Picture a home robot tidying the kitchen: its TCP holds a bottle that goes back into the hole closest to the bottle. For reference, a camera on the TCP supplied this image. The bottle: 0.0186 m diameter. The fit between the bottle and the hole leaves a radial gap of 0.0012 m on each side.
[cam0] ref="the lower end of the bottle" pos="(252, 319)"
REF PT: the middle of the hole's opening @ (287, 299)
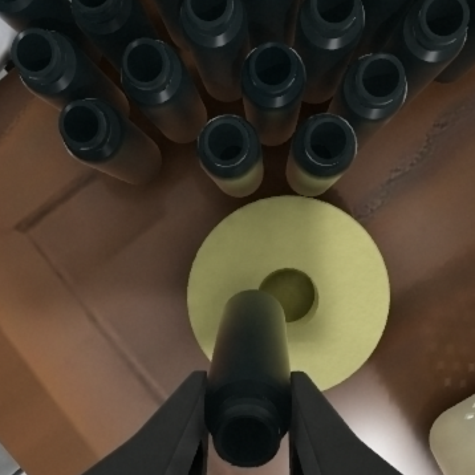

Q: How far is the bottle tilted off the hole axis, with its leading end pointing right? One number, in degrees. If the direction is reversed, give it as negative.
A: -1

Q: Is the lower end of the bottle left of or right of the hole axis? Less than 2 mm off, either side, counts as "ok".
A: left

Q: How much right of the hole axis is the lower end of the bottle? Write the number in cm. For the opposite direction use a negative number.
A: -1.1

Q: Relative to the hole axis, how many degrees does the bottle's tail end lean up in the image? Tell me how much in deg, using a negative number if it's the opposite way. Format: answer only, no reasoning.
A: -13

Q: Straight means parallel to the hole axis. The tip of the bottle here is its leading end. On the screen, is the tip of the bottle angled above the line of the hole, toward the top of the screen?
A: Yes

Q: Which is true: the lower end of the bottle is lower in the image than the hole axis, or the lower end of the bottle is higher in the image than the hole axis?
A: lower
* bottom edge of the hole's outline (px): (287, 330)
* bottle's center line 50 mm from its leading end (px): (248, 404)
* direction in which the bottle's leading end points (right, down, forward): [0.03, -0.36, 0.93]

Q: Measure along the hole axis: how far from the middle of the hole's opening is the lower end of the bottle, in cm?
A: Can't tell exactly from nearly end-on: about 0.9 to 2.9 cm. A side view would help.
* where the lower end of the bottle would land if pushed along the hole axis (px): (255, 308)
